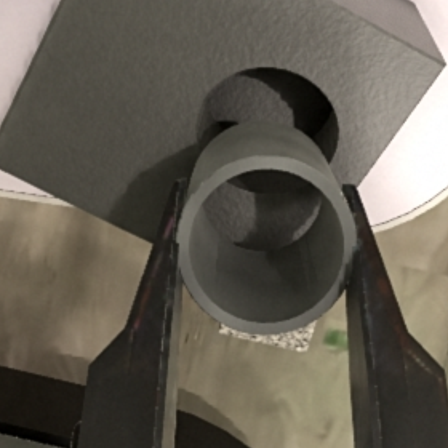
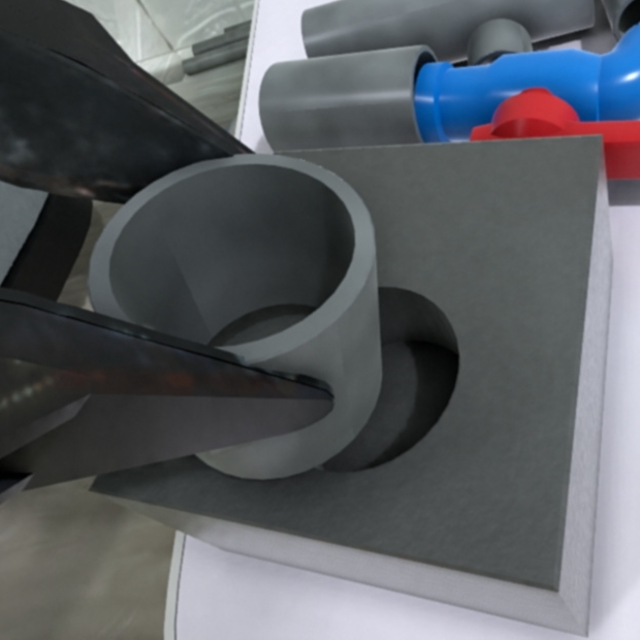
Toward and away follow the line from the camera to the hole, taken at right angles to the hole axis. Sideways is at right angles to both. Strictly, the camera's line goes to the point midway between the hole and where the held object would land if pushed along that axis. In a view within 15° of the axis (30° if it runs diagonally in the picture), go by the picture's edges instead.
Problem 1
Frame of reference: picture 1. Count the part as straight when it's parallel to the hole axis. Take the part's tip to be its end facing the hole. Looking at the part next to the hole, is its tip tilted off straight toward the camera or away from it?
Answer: Its tip is tilted off away from the camera.

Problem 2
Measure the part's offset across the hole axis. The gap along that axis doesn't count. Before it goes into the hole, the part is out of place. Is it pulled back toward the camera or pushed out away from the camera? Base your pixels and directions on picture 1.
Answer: Pushed out

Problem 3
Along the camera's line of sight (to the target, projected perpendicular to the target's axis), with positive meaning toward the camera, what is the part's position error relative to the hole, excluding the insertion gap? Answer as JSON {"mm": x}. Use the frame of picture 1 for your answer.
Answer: {"mm": -11.9}

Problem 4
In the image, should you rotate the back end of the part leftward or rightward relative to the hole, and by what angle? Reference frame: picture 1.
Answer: Leftward, 3°

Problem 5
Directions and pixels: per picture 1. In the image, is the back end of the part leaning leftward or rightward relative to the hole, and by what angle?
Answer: Rightward, 3°

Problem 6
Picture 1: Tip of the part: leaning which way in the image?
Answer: Left
